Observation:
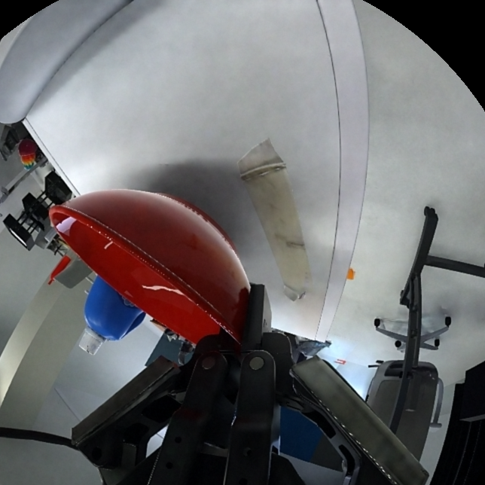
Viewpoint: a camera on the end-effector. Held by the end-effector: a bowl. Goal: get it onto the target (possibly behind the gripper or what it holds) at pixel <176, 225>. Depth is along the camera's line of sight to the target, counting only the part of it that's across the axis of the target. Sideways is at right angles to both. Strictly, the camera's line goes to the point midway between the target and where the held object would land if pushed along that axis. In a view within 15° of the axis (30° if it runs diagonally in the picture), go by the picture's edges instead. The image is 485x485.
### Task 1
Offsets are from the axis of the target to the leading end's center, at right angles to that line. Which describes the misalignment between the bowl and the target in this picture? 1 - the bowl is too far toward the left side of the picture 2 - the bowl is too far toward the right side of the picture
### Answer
2
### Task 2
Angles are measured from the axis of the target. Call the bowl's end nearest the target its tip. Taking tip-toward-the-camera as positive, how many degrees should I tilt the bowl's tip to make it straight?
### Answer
-5.1 degrees
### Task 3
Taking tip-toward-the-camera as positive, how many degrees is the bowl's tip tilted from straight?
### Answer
5.1 degrees
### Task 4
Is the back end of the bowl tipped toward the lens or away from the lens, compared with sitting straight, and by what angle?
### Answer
Away from the lens, 5.1°
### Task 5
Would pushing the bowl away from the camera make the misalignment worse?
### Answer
No
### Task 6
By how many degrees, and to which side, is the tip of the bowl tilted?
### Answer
2.7° to the right
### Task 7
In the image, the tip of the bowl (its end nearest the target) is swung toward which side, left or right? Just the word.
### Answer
right
